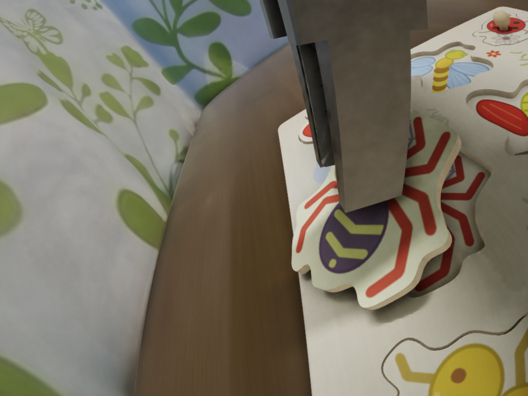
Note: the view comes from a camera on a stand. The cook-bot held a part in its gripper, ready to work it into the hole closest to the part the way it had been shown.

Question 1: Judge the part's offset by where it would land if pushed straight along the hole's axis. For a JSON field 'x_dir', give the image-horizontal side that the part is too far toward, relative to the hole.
left

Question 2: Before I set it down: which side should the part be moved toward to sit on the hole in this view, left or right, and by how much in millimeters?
Right, 11 millimeters

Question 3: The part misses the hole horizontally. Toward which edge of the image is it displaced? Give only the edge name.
left

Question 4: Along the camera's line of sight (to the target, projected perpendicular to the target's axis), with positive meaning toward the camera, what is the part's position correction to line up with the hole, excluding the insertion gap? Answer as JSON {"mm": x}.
{"mm": -3}

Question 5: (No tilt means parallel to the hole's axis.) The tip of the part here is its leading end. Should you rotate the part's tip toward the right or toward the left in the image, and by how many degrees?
Toward the left, 15.4°

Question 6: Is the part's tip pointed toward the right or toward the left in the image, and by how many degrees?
Toward the right, 15.4°

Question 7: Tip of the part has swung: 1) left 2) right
2

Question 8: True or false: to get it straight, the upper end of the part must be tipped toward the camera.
False

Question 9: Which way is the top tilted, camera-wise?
Toward the camera.

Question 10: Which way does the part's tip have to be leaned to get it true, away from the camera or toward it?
Toward
